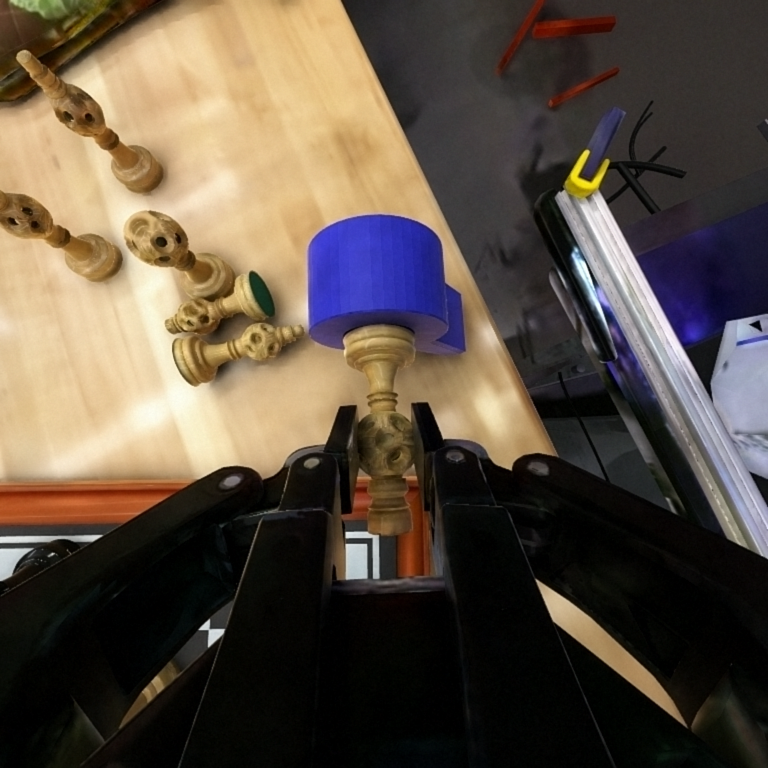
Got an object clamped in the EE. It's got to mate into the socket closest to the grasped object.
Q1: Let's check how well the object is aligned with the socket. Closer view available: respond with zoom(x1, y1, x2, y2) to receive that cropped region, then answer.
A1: zoom(170, 170, 540, 540)
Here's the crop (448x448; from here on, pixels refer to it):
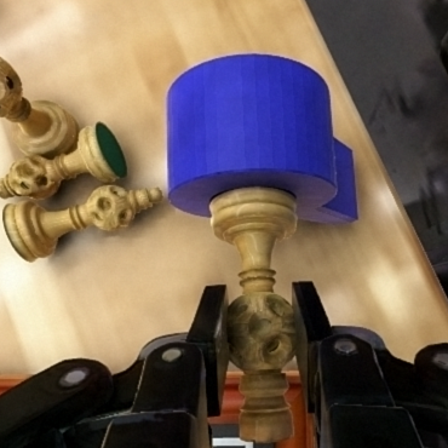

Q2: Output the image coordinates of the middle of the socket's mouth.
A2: (253, 200)

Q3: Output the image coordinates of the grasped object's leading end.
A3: (253, 207)

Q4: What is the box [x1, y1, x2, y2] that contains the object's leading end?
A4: [209, 187, 296, 223]

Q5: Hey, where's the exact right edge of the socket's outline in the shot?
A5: (296, 198)

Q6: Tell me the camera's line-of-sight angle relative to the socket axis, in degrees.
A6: 74°

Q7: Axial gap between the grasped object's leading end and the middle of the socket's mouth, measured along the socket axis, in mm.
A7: 3.7 mm

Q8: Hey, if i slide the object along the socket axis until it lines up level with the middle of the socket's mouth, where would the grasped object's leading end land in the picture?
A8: (252, 197)

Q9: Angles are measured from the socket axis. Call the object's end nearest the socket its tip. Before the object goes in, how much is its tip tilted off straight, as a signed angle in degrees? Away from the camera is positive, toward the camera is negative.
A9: +9°

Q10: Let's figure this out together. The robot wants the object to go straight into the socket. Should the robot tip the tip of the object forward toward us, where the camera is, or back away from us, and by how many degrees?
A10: Forward toward us, 9 degrees.

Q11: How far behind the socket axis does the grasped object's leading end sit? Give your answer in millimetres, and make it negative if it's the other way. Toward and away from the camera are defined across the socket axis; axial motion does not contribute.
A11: -4.2
